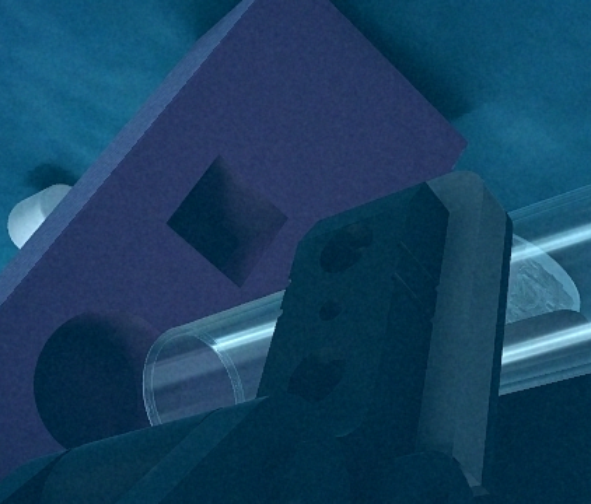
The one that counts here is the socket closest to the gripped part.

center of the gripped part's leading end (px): (192, 397)
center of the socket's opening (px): (110, 384)
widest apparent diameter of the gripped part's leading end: 145 px
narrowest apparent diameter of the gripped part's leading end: 95 px
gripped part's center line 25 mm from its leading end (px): (337, 354)
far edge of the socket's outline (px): (178, 365)
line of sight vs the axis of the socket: 22 deg
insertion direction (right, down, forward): [-0.55, 0.22, 0.81]
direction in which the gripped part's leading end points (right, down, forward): [-0.81, 0.29, 0.50]
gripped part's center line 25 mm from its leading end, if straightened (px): (281, 375)

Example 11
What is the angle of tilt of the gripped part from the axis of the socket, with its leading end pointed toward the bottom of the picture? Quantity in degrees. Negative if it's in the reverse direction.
1

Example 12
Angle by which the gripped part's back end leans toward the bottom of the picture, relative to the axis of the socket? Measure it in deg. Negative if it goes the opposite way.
-1

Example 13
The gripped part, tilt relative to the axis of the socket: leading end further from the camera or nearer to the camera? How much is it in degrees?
24 deg nearer

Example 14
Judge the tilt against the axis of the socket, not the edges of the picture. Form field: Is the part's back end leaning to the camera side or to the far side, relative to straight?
The back end leans 24° to the far side.
